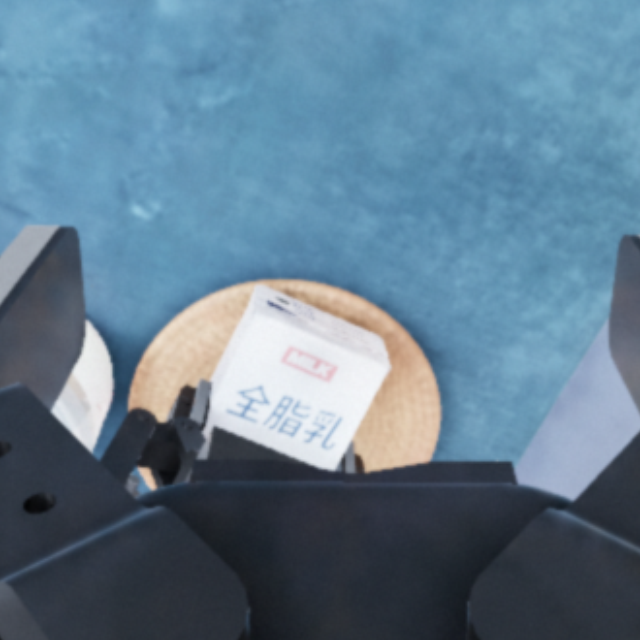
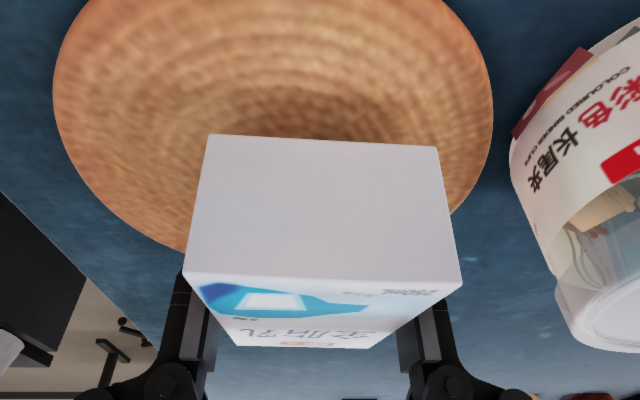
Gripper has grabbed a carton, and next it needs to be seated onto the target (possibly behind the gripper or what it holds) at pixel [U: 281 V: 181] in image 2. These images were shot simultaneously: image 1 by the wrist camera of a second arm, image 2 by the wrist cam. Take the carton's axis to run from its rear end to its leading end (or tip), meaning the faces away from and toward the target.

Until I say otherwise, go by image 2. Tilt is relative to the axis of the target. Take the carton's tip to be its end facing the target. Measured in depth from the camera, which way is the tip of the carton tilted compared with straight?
Toward the camera
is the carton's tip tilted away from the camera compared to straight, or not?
no
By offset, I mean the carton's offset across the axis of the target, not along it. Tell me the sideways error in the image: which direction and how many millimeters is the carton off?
Right, 12.6 mm
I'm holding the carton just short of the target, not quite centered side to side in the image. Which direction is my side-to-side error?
Rightward.
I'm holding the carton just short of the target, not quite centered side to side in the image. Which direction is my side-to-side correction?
Leftward.
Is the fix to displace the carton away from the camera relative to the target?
No
